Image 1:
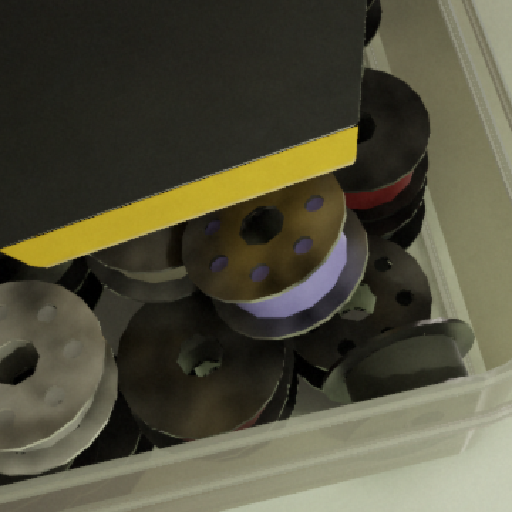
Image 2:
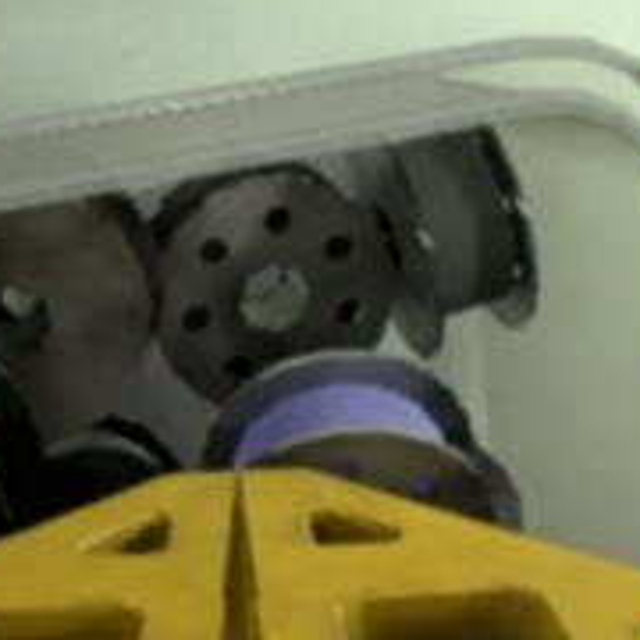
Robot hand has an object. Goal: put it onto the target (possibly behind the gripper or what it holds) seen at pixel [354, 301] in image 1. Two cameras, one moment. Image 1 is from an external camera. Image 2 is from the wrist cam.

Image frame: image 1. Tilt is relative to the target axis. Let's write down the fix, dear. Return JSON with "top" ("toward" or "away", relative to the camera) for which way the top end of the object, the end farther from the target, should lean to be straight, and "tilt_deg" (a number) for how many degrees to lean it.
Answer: {"top": "toward", "tilt_deg": 9}

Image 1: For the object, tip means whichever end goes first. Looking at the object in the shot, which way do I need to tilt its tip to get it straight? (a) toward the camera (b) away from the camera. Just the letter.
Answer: b

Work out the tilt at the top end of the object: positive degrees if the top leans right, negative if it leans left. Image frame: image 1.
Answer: -17°

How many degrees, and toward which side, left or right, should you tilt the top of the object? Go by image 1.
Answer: 17 degrees, right

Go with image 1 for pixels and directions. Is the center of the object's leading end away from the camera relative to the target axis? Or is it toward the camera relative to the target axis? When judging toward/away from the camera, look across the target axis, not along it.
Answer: Toward
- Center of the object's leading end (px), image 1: [288, 265]
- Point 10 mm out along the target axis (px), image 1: [353, 266]
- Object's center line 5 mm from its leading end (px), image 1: [273, 242]
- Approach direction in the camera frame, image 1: [0.03, 0.58, 0.82]
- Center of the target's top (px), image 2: [275, 298]
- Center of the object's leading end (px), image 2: [338, 458]
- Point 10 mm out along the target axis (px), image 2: [306, 339]
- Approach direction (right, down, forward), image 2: [-0.25, -0.22, 0.94]
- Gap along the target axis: 14.7 mm
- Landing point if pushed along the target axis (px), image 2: [290, 386]
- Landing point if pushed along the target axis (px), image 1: [296, 316]

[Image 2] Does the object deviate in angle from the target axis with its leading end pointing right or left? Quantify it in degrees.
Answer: Right, 9°
